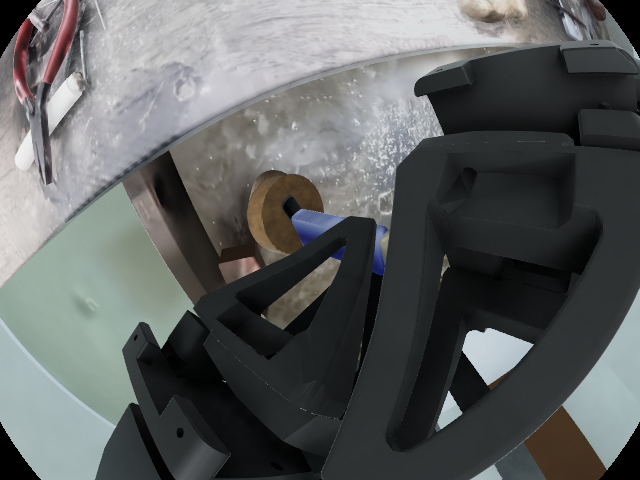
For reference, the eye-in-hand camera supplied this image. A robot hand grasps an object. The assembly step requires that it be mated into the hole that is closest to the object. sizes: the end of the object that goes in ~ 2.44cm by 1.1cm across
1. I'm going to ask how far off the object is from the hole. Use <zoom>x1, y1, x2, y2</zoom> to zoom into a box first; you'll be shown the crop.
<zoom>180, 140, 370, 330</zoom>
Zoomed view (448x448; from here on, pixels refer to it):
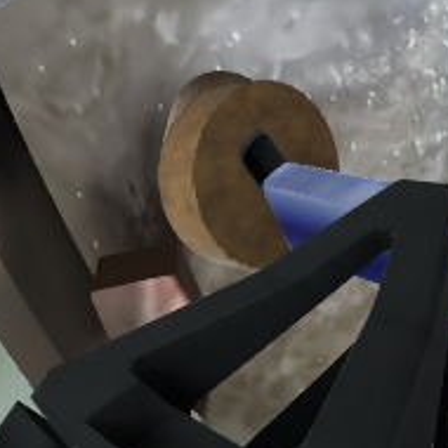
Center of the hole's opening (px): (273, 175)
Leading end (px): (287, 208)
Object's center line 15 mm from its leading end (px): (327, 220)
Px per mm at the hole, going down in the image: 3.4
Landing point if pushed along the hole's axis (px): (240, 205)

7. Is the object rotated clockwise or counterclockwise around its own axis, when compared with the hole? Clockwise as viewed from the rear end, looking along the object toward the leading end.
Clockwise

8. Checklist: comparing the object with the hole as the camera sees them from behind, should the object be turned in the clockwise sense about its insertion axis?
No

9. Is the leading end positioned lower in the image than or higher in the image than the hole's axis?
Lower

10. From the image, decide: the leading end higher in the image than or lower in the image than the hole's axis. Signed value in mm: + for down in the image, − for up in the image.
+8.9

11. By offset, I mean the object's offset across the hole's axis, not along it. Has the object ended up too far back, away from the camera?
No

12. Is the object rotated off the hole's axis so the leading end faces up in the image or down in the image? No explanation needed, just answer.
Up
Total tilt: 9°
